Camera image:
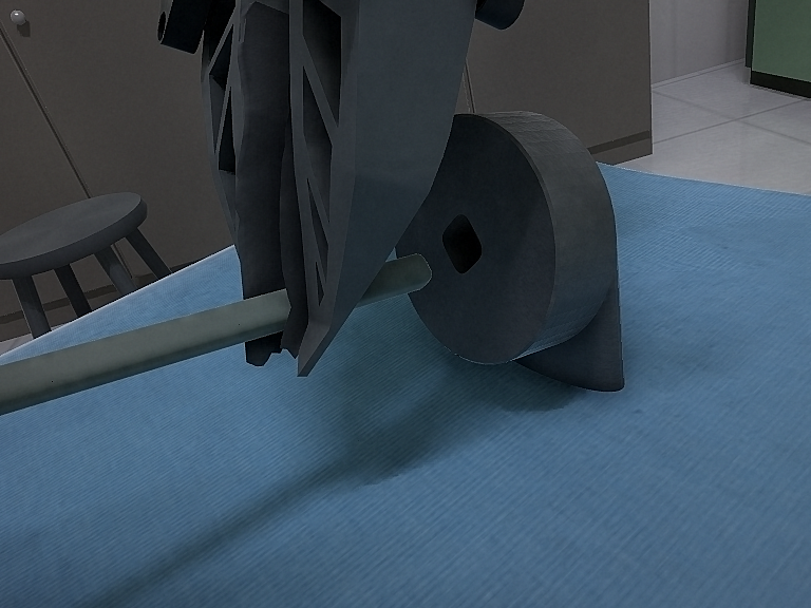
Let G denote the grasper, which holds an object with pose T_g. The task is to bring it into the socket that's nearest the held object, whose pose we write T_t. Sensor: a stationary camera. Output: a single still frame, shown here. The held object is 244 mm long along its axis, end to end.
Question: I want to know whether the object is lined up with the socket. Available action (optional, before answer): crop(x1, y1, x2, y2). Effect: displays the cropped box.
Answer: crop(330, 140, 540, 350)
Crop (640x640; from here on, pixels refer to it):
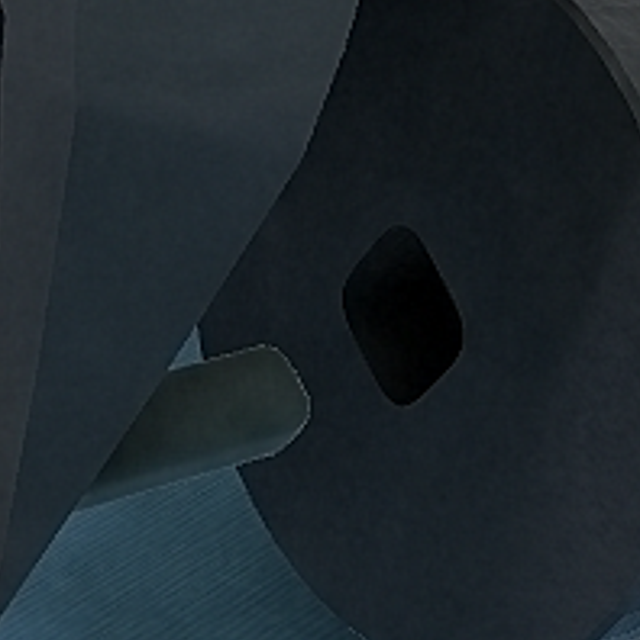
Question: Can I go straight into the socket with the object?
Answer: Not yet. Swing the object's tail end 3.0 deg toward the top of the picture, pivoting on its leading end. Shift the object 4.0 mm toward the top of the picture and 2.1 mm further from the camera. Then push it straight in.
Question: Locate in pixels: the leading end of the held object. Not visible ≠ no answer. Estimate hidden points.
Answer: (282, 395)
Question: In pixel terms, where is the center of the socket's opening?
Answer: (400, 316)
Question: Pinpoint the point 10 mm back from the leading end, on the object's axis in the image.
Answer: (167, 428)
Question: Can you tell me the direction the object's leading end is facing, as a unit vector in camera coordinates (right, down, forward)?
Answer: [0.80, -0.25, 0.54]
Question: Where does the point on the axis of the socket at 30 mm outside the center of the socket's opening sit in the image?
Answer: (57, 383)
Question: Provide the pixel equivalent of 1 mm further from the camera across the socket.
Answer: 8.3
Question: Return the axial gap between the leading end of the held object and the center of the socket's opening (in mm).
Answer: 13.6
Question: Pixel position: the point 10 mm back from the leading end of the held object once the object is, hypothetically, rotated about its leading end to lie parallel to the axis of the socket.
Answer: (165, 420)
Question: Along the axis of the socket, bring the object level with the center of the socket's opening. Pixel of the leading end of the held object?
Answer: (427, 364)
